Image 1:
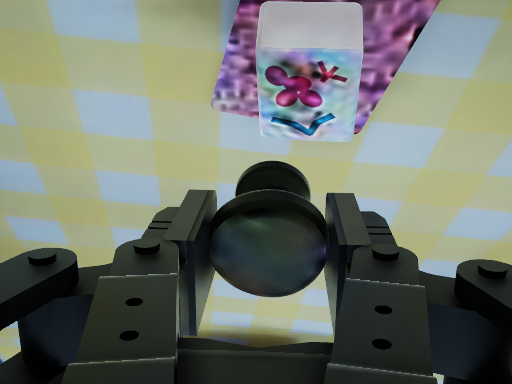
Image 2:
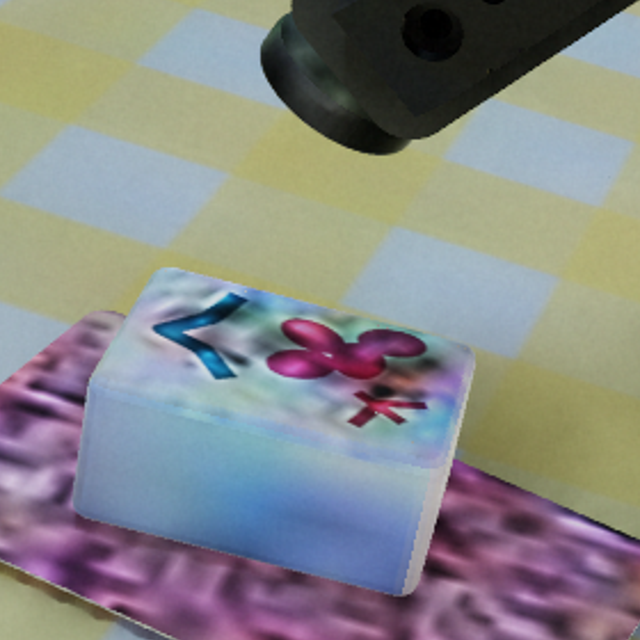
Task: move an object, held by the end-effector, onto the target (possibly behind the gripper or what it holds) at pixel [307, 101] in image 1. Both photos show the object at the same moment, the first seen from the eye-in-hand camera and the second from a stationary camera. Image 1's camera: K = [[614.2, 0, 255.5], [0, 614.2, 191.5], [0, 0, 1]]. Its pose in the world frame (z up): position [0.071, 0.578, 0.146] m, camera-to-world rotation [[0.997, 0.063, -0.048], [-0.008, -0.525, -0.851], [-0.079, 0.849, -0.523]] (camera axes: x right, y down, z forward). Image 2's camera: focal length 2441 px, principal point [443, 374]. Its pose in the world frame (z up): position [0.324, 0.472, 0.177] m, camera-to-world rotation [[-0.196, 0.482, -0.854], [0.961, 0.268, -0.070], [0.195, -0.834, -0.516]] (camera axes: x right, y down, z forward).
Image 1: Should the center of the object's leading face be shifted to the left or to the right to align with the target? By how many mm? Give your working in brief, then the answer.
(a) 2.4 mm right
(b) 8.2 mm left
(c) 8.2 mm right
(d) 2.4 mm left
Leading end at [273, 191], target at [307, 101]
Gap along the axis ≈ 31.2 mm
Pushed straight on, it lands at [279, 104]
Its miss has a component of 27.0 px to the left
Scale that way ≈ 3.28 px/mm
Offset = 27.0 / 3.28 = 8.2 mm
Answer: c

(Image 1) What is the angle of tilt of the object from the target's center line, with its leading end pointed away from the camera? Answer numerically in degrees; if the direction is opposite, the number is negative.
23

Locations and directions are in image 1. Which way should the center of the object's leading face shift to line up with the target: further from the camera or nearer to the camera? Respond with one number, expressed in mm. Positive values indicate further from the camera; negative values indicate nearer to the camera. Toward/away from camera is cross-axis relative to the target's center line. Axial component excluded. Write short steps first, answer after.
Image 1: leading end at [273, 191], target at [307, 101]
Image 2: leading end at [333, 94], target at [292, 357]
Let g be the gap along the axis, d the offset away from image 1's camera, and s the offset to the right in image 1
s ≈ -8.2 mm
In image 1 it looks 25.2 mm out along the axis: 0.76 g + 0.65 d + 0.02 s = 25.2
In image 2 it looks -1.1 mm across the axis (right is positive): -0.99 d - 0.15 s = -1.1
Solving: g = 31.4 mm, d = 2.4 mm
Answer: -2.4

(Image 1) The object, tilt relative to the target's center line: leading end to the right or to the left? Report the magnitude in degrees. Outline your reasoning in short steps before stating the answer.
Leading end at [273, 191]
20 mm back along its center line: [271, 235]
If it were straight, that would be at [268, 255]
The difference has a component of 1.9 px to the right
At about 3.87 px/mm, that's 1.9 / 3.87 = 0.5 mm
Its rear end leans asin(0.5 / 20) = 1° that way, so its leading end points to the left
Answer: 1° left
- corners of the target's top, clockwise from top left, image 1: [253, 49], [364, 51], [352, 144], [260, 141]
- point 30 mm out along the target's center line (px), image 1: [303, 184]
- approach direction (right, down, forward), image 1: [0.08, -0.85, 0.52]
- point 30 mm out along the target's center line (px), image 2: [335, 137]
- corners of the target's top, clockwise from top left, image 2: [154, 257], [480, 340], [444, 467], [87, 376]
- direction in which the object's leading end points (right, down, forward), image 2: [-0.56, 0.65, 0.52]
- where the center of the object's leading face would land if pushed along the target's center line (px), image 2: [290, 320]
